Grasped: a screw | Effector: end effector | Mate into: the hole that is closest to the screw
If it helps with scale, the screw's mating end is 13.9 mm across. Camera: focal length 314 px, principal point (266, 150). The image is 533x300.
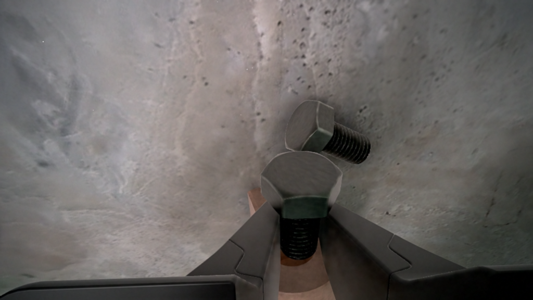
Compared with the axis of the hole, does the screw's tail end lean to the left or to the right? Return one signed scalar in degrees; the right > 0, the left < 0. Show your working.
Leading end at (298, 245)
30 mm back along its center line: (301, 180)
If it were straight, that would be at (296, 179)
The difference has a component of 5.4 px to the right
At about 3.33 px/mm, that's 5.4 / 3.33 = 1.6 mm
Its tail end leans asin(1.6 / 30) = 3° that way, so its leading end points to the left
=> 3
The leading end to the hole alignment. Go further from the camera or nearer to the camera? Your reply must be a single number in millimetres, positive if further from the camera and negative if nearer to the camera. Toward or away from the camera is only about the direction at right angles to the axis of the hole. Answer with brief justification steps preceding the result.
Leading end at (298, 245), hole at (291, 245)
Gap along the axis ≈ 12.2 mm
Pushed straight in, it lands at (298, 267)
Its miss has a component of 21.6 px nearer to the camera
Scale that way ≈ 2.15 px/mm
Offset = 21.6 / 2.15 = 10.0 mm
=> 10.0
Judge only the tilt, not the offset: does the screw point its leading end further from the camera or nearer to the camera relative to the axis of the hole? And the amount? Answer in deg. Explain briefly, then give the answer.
Leading end at (298, 245)
30 mm back along its center line: (301, 180)
If it were straight, that would be at (296, 179)
The difference has a component of 0.8 px nearer to the camera
At about 2.11 px/mm, that's 0.8 / 2.11 = 0.4 mm
Its tail end leans asin(0.4 / 30) = 1° that way, so its leading end points further from the camera
=> 1° further
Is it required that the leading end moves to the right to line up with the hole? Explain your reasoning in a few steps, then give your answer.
Leading end at (298, 245), hole at (291, 245)
Gap along the axis ≈ 12.2 mm
Pushed straight in, it lands at (298, 267)
Its miss has a component of 6.3 px to the right
Scale that way ≈ 2.57 px/mm
Offset = 6.3 / 2.57 = 2.5 mm
=> No
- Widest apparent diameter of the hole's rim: 48 px
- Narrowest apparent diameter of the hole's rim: 39 px
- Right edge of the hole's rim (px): (316, 245)
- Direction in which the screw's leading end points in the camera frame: [0.02, 0.82, 0.57]
